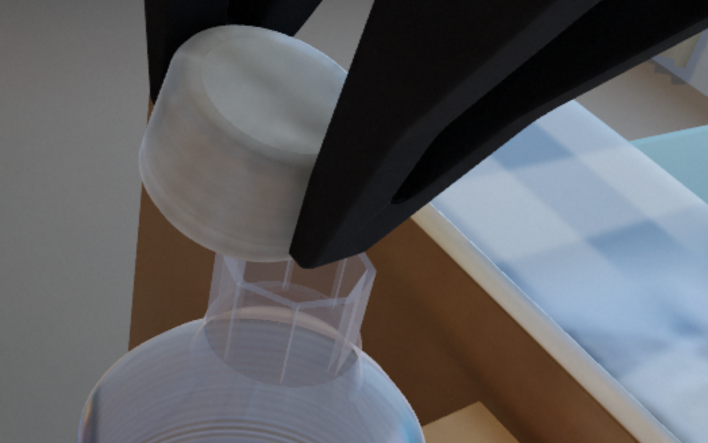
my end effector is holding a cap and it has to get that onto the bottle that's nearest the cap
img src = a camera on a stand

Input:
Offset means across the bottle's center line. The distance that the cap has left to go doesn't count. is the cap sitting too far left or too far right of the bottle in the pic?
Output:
too far left
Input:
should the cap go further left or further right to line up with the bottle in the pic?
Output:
further right
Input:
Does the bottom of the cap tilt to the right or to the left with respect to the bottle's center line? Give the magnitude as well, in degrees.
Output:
Left, 11°
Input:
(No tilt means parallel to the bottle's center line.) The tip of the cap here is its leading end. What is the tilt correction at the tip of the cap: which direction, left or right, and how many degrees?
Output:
Right, 11°
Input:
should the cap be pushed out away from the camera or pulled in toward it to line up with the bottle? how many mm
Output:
pulled in toward the camera, 2 mm
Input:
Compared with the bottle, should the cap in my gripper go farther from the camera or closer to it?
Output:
It should go closer to the camera.
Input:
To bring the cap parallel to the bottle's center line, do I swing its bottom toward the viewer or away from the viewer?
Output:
Toward
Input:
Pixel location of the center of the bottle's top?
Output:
[298, 258]
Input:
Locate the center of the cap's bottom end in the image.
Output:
[239, 191]
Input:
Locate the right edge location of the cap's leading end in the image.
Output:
[326, 222]
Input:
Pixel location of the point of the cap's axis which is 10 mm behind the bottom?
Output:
[260, 143]
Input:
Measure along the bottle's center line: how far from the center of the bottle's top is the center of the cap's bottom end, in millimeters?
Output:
9 mm
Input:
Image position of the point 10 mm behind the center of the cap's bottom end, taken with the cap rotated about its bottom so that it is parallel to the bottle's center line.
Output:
[248, 132]
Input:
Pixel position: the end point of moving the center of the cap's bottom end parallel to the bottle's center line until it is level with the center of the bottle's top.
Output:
[232, 237]
